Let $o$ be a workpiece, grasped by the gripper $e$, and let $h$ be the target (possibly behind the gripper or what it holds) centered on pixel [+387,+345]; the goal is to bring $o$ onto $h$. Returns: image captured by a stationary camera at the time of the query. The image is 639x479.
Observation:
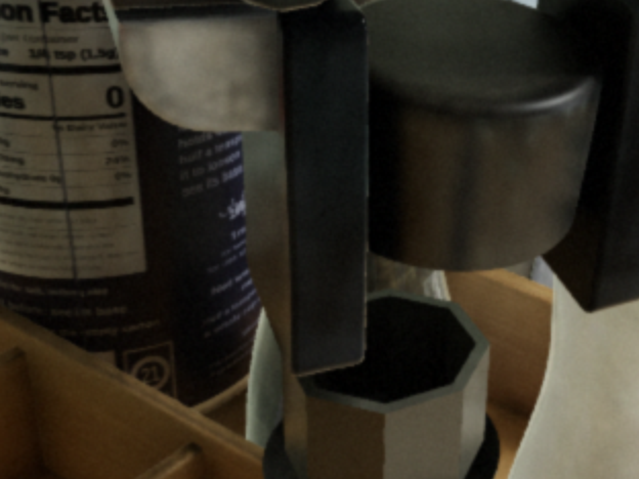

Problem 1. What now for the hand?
Swing the workpiece's rear end 2 degrees left and 5 degrees away from the camera, pivoting on its leading end. Move the workpiece 6 mm left and 4 mm toward the camera. Then push it straight on.
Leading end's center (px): (453,195)
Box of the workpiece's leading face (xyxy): [324, 132, 574, 271]
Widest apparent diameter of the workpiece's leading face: 252 px
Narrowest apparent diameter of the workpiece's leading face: 138 px
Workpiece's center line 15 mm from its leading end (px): (465,72)
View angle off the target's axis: 53 degrees
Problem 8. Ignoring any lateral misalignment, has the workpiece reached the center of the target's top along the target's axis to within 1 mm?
No
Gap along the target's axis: 17 mm
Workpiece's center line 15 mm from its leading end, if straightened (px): (459,66)
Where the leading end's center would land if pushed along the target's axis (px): (447,321)
